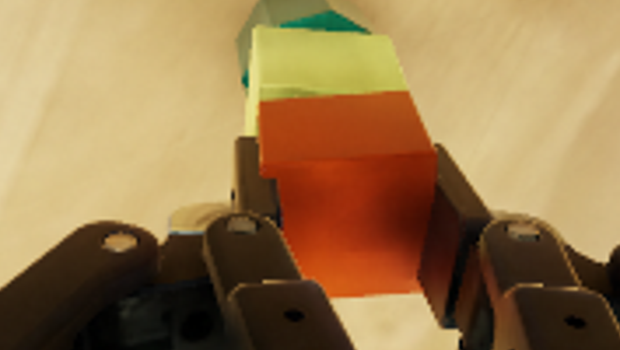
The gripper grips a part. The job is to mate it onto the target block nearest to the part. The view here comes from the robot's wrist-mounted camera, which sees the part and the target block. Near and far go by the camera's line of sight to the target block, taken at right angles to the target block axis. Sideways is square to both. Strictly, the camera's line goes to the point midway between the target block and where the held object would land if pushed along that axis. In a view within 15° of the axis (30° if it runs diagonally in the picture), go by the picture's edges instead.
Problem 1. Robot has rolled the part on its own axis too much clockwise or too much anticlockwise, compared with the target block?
anticlockwise
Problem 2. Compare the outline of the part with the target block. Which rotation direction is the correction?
Clockwise
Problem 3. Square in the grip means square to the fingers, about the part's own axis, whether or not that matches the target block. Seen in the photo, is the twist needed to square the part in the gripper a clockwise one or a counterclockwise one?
It's a clockwise twist.
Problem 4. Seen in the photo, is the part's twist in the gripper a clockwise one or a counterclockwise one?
It's a counterclockwise twist.
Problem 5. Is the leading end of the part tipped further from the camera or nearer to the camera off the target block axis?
nearer
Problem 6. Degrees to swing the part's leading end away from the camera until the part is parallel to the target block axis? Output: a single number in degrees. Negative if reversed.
5
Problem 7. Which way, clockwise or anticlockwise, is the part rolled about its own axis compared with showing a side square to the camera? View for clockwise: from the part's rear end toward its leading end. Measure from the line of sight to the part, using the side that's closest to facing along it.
clockwise
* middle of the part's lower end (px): (333,159)
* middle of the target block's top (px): (328,148)
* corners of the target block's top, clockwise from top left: (258,83), (414,94), (392,208), (247,199)
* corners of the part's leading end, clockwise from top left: (255,98), (411,87), (404,214), (262,224)
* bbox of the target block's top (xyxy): [247, 83, 414, 208]
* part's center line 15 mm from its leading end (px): (344,195)
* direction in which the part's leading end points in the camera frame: [-0.03, -0.54, 0.84]
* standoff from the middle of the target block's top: 0.0061 m
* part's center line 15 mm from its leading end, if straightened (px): (345,189)
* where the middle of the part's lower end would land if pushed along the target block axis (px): (329,148)
